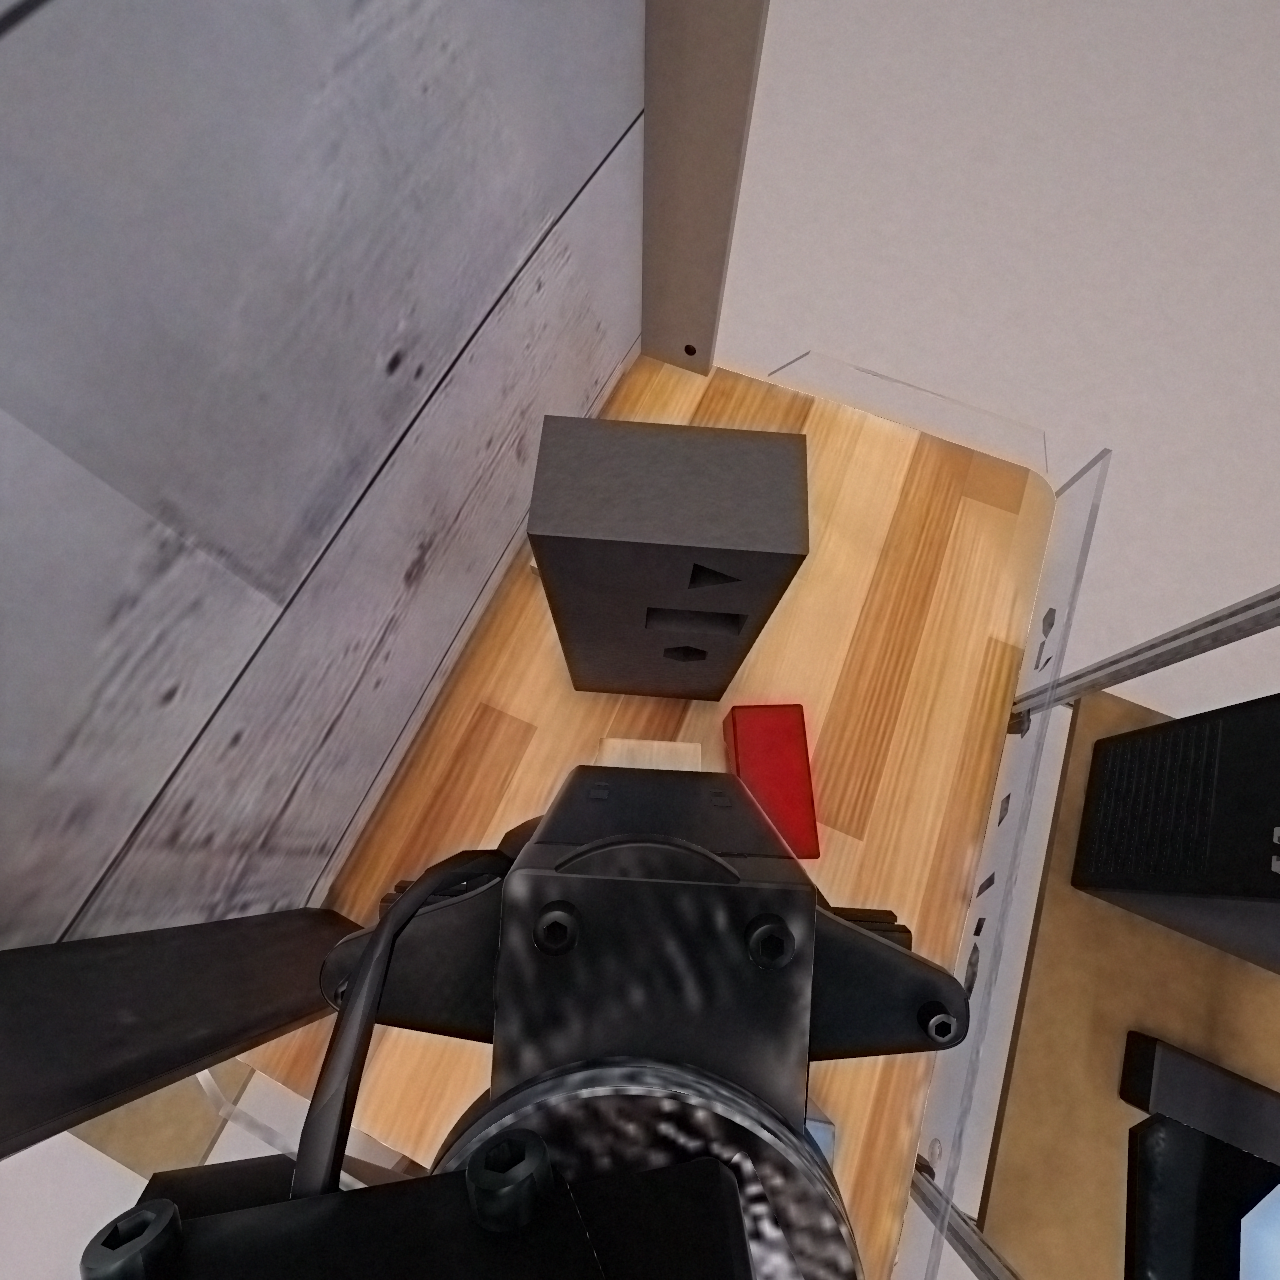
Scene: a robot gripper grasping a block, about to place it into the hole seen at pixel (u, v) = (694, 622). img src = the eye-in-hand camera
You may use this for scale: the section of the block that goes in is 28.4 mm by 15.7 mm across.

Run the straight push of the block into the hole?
Not yet. Tilt the block's back end 17° farther from the camera, pivoting on its leading end. Move the block 11.7 mm right and 3.7 mm farther from the camera. Then guide it straight in.
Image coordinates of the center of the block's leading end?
(649, 750)
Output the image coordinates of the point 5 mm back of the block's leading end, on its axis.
(648, 766)
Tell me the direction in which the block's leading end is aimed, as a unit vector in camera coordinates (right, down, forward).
[0.06, -0.80, 0.60]
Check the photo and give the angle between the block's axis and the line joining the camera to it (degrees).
64
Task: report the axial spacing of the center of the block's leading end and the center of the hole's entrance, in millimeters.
42.0
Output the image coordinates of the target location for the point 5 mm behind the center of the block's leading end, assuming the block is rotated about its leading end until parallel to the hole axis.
(647, 767)
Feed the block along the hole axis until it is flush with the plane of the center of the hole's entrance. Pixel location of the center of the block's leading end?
(658, 615)
